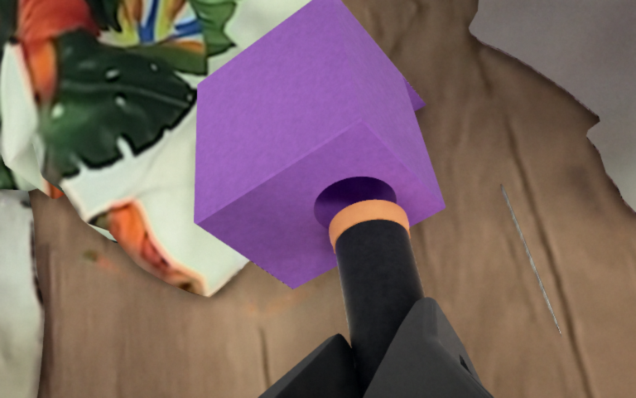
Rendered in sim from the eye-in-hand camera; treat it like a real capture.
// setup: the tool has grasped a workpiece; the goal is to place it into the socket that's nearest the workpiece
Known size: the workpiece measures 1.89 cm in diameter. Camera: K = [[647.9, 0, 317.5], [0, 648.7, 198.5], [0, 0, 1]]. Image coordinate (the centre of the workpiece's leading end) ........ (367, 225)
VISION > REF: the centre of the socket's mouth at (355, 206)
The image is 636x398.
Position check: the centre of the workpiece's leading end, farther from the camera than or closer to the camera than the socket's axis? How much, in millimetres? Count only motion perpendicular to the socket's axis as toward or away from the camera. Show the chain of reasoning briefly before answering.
Leading end at (367, 225), socket at (355, 206)
Gap along the axis ≈ 1.8 mm
Pushed straight in, it lands at (366, 219)
Its miss has a component of 15.3 px farther from the camera
Scale that way ≈ 2.75 px/mm
Offset = 15.3 / 2.75 = 5.6 mm
Answer: farther, 5.6 mm

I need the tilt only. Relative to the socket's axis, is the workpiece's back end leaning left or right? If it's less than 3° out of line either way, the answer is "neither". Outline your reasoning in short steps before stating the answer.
Leading end at (367, 225)
30 mm back along its center line: (392, 334)
If it were straight, that would be at (391, 333)
The difference has a component of 0.5 px right
At about 4.82 px/mm, that's 0.5 / 4.82 = 0.1 mm
Its back end leans asin(0.1 / 30) = 0° that way
Answer: neither

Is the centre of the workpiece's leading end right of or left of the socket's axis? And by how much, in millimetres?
right, 2.0 mm
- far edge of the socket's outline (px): (360, 232)
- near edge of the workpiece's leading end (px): (362, 199)
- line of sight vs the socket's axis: 48°
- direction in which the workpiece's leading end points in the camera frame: [-0.12, -0.73, 0.67]
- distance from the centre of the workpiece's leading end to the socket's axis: 5.9 mm
